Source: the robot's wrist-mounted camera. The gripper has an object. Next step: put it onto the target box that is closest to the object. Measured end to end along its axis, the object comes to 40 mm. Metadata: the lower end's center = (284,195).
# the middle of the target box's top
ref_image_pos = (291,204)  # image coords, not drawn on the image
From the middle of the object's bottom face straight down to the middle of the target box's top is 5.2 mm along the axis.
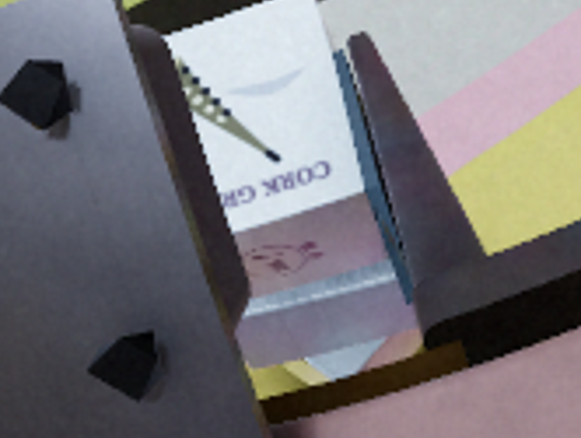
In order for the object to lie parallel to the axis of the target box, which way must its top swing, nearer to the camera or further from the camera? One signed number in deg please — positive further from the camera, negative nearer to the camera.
6.9
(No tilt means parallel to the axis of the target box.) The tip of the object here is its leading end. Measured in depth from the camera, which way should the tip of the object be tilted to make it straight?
Toward the camera
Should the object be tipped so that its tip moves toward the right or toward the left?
Its tip should move toward the left.
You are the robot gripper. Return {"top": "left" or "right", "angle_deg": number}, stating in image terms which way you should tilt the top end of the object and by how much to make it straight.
{"top": "right", "angle_deg": 5.9}
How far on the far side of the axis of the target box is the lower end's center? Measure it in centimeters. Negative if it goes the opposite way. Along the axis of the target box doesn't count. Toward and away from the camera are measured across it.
-0.05
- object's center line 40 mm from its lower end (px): (225,114)
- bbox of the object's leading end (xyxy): [178, 83, 405, 311]
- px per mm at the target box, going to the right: 4.9
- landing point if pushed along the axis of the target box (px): (289,206)
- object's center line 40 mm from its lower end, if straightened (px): (239,82)
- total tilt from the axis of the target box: 9.1°
